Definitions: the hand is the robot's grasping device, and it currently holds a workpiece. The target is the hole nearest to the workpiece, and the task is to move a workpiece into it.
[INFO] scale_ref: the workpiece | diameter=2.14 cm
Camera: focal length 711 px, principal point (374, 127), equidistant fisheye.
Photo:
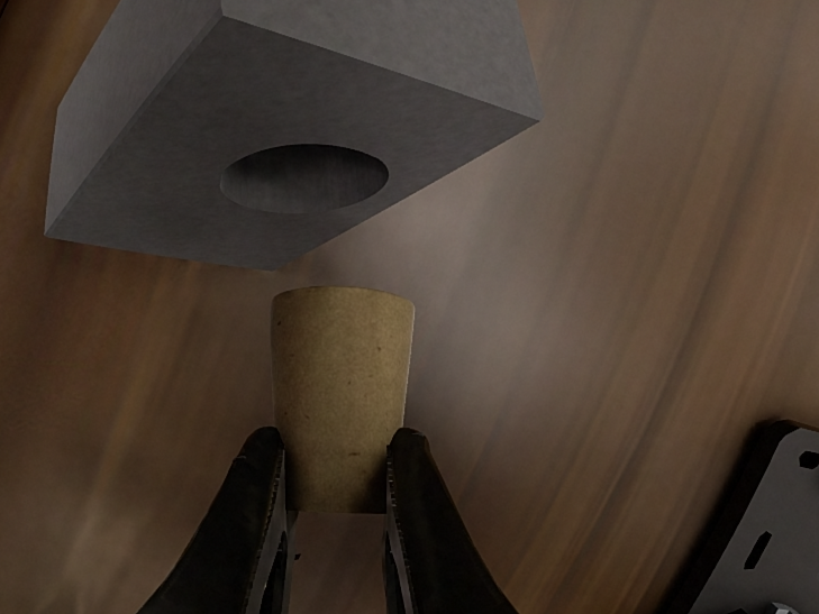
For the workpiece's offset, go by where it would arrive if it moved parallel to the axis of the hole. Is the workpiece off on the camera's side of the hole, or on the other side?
the other side

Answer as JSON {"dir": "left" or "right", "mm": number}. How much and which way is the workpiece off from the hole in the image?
{"dir": "right", "mm": 4}

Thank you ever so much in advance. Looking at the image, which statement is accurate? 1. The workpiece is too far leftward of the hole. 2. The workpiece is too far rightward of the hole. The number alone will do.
2

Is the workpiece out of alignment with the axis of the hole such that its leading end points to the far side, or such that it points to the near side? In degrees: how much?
Far side, 2 deg

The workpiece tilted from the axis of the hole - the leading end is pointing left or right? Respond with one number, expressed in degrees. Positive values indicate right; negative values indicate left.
7

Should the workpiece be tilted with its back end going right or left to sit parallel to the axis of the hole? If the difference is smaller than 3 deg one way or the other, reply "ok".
Right
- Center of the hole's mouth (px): (304, 182)
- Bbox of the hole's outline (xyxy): [220, 144, 388, 213]
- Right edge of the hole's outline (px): (388, 176)
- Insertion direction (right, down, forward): [-0.10, -0.88, 0.46]
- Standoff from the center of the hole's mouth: 19 mm
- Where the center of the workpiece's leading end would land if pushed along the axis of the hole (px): (332, 186)
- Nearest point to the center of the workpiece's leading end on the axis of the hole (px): (312, 304)
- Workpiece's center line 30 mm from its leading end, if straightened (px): (360, 508)
